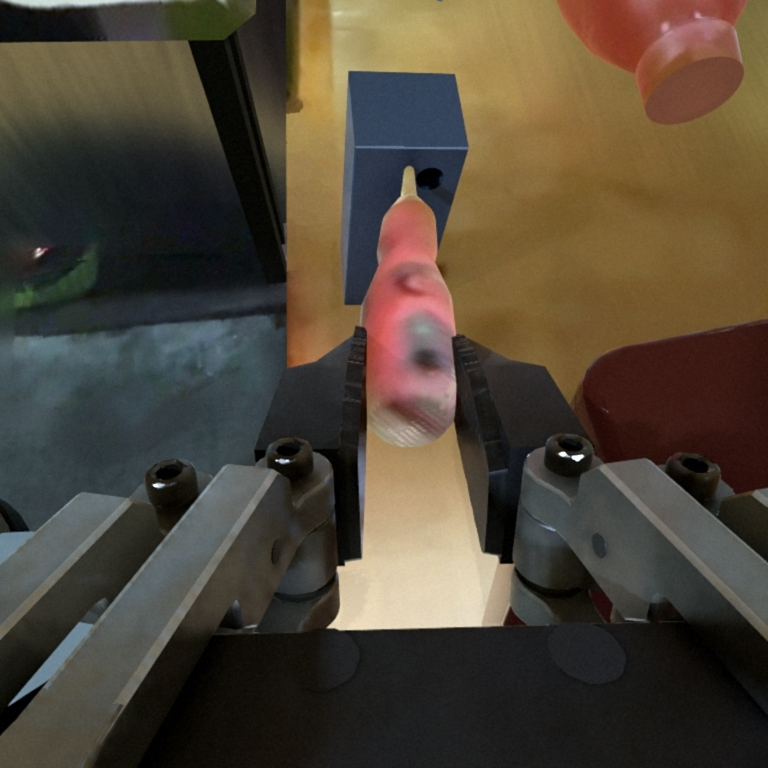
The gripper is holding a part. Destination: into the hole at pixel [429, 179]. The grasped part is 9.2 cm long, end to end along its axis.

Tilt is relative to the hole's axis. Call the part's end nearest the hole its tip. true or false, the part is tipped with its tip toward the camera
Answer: false
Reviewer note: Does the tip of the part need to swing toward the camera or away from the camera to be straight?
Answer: The tip needs to swing 15° toward the camera.
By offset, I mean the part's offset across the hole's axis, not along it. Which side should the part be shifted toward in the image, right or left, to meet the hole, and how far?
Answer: Right, 5.9 mm
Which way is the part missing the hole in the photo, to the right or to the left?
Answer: It's missing it to the left.
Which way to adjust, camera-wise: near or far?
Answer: Far.
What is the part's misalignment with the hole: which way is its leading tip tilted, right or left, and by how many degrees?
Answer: Right, 3 degrees
